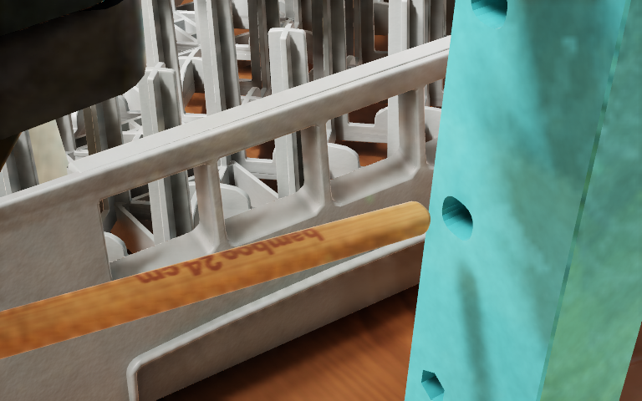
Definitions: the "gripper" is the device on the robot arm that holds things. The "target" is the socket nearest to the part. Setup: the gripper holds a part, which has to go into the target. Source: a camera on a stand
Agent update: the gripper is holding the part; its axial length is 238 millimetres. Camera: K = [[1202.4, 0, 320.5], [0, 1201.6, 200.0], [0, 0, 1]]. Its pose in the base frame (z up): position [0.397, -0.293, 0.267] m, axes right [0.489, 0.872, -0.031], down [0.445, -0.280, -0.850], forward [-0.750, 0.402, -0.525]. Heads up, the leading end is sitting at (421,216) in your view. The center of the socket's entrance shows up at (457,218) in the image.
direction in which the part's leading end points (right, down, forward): [0.79, -0.20, 0.58]
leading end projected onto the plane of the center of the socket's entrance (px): (458,200)
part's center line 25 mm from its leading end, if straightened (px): (328,257)
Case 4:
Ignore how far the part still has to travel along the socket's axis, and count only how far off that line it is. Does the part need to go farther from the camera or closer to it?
Farther from the camera, by 3 mm.
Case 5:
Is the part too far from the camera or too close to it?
Too close to the camera, by 3 mm.
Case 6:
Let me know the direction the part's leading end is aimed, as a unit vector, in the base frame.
[-0.14, 0.98, -0.16]
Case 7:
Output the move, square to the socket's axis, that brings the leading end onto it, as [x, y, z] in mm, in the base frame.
[-0.2, 0.0, -4.8]
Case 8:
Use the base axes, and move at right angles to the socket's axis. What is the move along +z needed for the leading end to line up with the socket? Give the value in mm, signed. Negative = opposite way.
-5
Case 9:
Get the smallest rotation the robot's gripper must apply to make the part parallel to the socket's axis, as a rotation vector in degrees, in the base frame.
[9, 1, -2]
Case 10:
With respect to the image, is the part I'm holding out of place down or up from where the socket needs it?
up
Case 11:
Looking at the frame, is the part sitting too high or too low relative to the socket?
Too high
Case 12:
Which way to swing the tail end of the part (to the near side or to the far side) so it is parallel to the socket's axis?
far side
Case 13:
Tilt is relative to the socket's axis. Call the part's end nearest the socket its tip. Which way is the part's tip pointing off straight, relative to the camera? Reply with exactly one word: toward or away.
away
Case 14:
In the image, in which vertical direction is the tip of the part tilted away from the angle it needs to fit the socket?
Down
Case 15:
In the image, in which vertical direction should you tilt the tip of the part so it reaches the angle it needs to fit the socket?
Up
